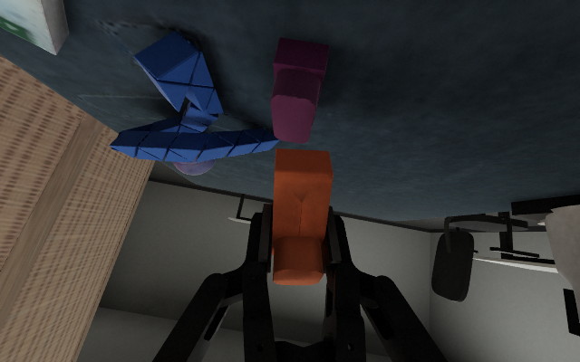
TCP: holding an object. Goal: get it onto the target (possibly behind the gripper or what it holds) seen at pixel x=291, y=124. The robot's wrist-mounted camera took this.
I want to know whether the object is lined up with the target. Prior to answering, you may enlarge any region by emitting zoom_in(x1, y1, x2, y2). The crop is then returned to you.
zoom_in(150, 40, 400, 290)
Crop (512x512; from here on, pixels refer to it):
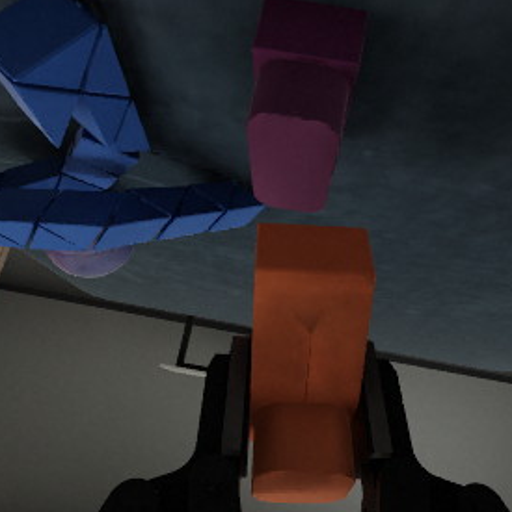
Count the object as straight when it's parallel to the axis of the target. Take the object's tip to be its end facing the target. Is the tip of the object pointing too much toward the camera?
No
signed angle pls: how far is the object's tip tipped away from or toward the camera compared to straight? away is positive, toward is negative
+27°
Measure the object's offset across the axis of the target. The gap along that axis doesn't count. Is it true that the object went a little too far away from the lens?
Yes
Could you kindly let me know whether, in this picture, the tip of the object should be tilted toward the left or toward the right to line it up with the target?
The tip should be tilted toward the right.
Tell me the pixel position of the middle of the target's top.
[290, 172]
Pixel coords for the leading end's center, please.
[302, 296]
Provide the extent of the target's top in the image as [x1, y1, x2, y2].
[242, 108, 345, 216]
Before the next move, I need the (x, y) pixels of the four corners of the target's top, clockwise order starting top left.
[242, 108], [345, 126], [323, 216], [253, 204]
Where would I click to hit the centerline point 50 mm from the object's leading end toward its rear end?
[306, 444]
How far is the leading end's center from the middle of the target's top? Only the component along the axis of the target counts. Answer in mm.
41.0 mm
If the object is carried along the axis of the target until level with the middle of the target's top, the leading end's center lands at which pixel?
[320, 187]
